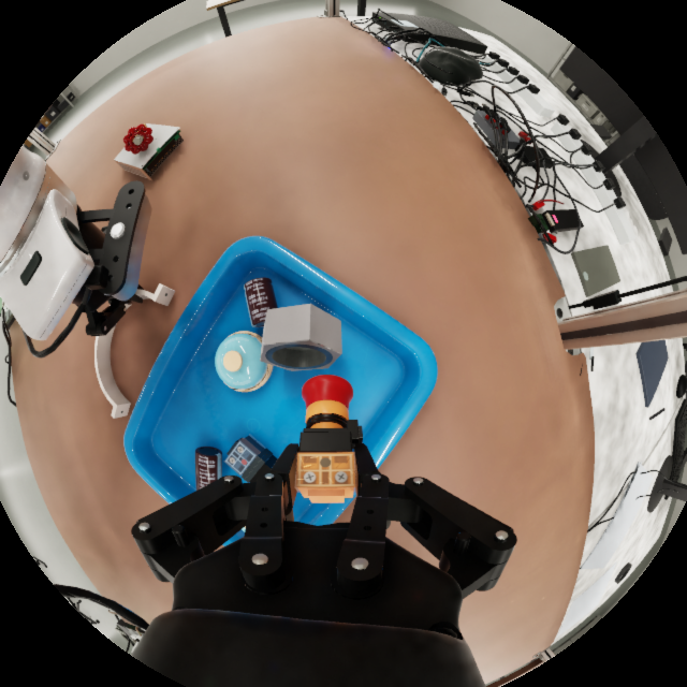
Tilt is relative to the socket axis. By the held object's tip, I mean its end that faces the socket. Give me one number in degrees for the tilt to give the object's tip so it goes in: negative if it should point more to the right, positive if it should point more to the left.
+2.4°
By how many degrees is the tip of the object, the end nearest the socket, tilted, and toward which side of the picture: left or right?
2.4° to the right
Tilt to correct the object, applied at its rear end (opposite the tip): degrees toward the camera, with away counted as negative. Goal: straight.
-22.4°
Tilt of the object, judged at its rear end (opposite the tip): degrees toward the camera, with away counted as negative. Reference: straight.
22.4°
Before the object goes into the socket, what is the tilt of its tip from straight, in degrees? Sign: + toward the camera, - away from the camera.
-22.4°
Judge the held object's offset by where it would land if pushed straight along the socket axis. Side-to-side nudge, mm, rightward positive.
-22.1 mm
